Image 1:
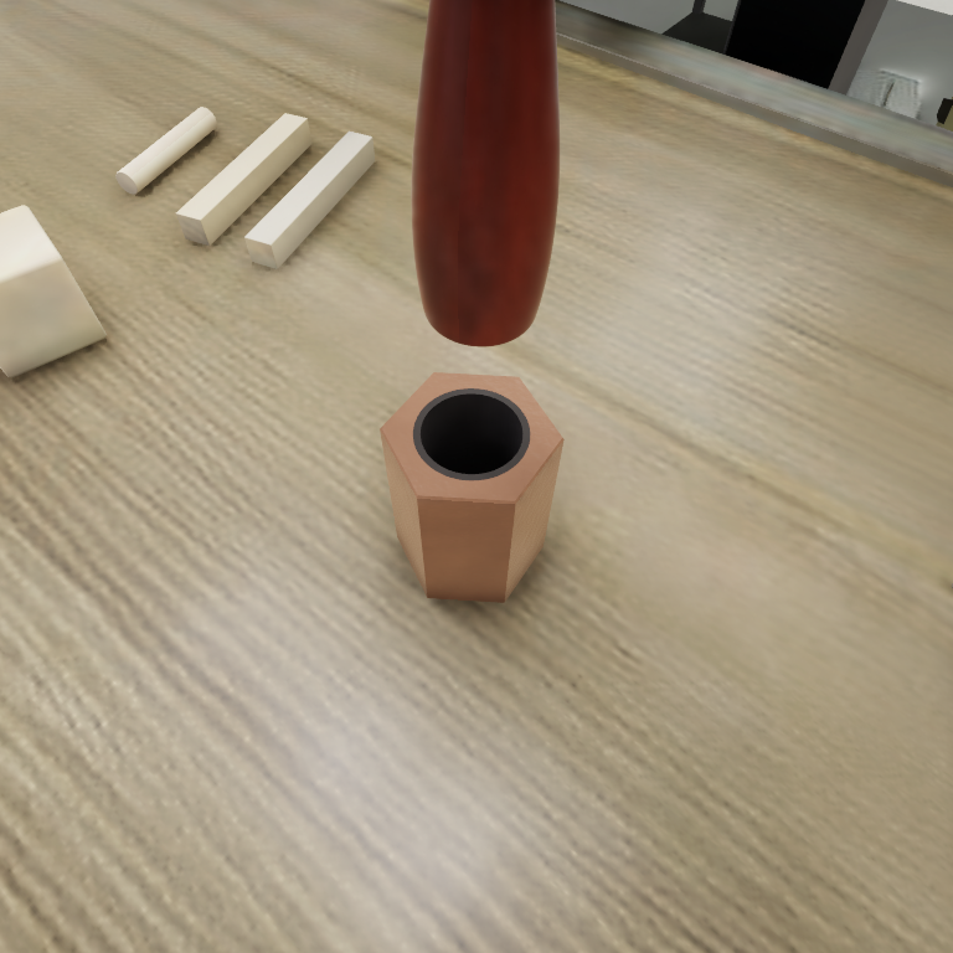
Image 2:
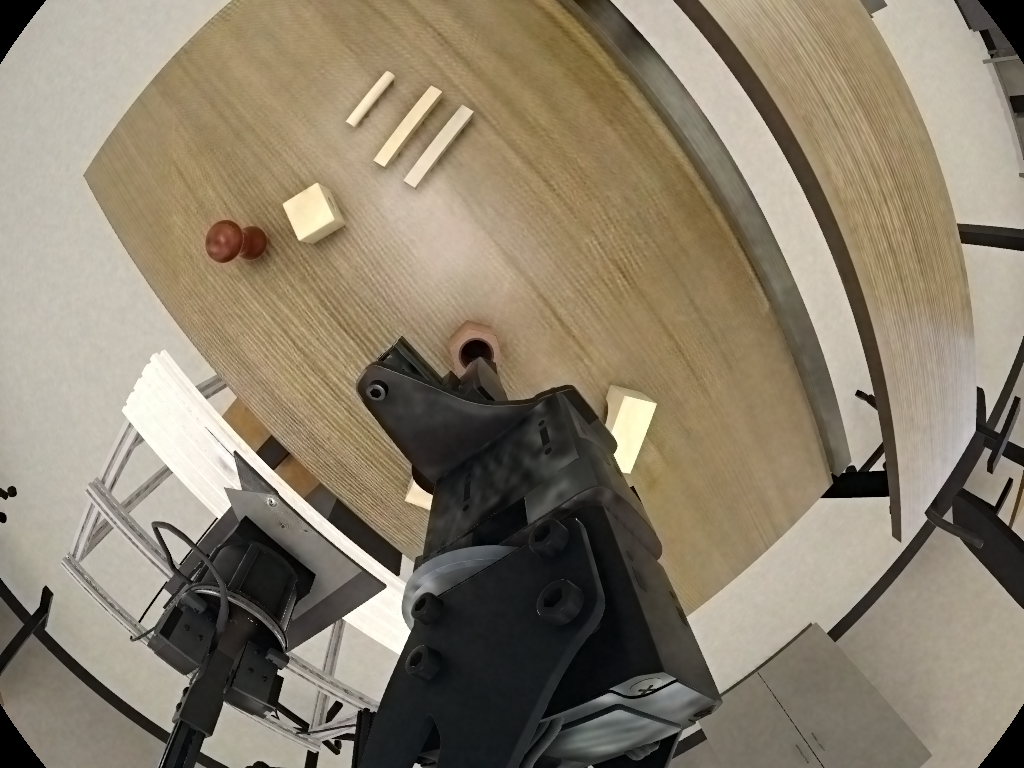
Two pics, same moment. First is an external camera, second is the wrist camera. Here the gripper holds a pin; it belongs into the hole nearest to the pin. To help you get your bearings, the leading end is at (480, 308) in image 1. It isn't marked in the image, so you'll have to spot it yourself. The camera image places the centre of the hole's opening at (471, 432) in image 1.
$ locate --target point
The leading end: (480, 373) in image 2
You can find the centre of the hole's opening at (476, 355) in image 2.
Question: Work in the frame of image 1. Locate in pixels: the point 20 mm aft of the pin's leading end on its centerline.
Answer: (485, 186)

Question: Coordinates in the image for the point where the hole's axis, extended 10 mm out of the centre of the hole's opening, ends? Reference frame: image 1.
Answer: (472, 397)

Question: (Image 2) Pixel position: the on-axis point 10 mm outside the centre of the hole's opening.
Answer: (477, 358)

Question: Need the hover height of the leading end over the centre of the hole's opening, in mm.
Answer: 33.3

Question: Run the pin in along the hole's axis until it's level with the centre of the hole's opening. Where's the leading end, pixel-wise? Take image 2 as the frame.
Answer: (476, 360)

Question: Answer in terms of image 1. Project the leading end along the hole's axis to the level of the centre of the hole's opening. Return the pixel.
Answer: (476, 444)

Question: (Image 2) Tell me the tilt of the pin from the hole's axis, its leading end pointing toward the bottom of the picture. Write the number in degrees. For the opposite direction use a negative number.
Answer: -1

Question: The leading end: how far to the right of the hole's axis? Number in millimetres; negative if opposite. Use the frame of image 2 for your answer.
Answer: 0.3

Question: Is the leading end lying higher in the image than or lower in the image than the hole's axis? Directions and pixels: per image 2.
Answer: lower

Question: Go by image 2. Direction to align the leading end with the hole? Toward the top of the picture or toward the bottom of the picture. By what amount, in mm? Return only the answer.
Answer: 3.2 mm up

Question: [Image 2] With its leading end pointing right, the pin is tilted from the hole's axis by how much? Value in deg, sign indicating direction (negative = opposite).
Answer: 0

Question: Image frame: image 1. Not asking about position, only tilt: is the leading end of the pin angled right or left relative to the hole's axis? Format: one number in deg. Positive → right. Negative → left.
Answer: -1
